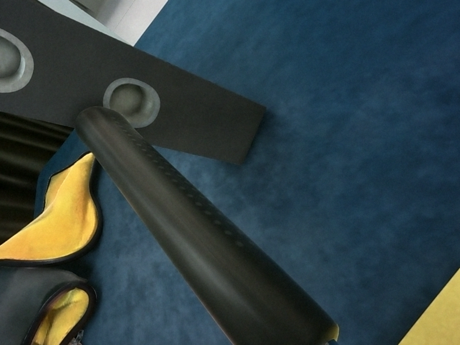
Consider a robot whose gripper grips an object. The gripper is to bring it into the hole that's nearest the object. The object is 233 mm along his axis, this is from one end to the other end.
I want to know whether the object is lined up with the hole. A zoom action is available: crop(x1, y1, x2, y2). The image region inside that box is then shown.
crop(0, 30, 210, 240)
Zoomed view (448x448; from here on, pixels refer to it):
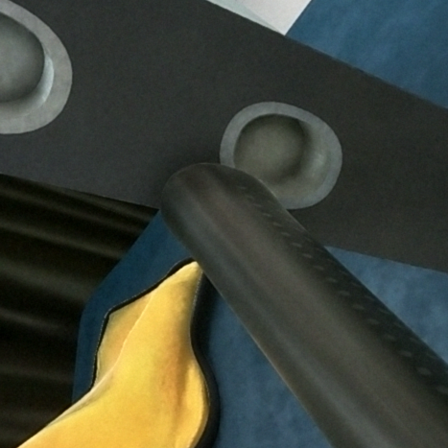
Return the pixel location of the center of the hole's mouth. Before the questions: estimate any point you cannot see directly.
x=284, y=157
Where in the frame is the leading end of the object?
x=214, y=202
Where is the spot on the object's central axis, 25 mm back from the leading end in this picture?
x=255, y=248
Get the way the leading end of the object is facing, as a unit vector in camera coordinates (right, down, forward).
[-0.60, -0.46, 0.65]
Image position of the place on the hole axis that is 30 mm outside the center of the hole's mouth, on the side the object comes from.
x=335, y=193
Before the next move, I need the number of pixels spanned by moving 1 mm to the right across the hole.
4.0
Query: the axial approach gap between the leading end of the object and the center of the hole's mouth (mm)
8.9
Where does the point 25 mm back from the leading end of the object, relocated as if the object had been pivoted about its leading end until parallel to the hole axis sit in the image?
x=250, y=241
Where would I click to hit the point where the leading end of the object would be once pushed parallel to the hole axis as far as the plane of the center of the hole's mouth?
x=203, y=191
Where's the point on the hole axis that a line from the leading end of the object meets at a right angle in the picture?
x=298, y=167
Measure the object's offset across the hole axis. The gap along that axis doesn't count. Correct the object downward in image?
No
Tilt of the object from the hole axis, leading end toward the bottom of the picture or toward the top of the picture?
Up
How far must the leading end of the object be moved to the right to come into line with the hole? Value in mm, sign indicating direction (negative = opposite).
20.1
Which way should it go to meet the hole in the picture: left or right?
Right
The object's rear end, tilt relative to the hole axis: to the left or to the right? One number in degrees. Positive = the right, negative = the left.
1
